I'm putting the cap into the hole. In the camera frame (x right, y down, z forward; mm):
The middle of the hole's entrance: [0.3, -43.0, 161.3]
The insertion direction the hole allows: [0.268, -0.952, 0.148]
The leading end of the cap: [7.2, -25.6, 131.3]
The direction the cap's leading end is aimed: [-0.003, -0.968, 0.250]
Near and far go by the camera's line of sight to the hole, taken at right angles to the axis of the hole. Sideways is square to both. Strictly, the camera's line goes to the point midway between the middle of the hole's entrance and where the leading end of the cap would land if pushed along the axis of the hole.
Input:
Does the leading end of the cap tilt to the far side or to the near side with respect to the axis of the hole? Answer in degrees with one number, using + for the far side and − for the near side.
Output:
7

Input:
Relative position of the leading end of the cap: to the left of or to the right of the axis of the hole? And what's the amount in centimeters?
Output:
right, 1.02 cm

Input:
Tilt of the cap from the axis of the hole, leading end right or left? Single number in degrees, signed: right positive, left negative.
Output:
-15

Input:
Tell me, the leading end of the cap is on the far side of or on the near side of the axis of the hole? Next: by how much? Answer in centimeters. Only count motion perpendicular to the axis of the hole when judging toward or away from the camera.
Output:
near side, 2.79 cm
